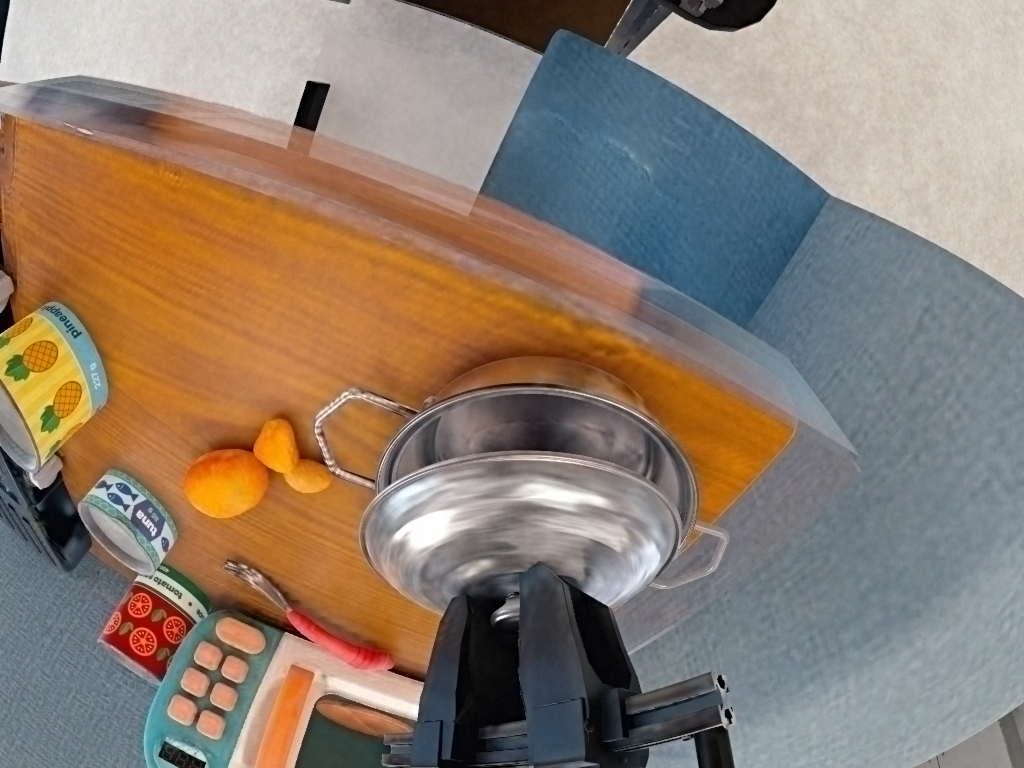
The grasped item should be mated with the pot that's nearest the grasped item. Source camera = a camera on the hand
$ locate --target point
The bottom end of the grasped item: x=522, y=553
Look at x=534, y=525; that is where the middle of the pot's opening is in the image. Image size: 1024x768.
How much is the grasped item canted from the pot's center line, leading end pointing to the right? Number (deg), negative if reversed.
-5.6
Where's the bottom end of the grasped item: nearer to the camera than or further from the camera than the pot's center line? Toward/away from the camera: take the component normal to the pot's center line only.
further
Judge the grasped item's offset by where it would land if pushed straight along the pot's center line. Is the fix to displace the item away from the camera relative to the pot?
No
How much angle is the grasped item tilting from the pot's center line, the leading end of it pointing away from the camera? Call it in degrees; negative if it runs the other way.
-6.4
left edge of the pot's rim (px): x=381, y=506
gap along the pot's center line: 0.8 cm
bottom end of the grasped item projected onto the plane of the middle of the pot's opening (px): x=524, y=533
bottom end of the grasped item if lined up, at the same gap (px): x=532, y=545
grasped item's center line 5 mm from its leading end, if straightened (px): x=520, y=567
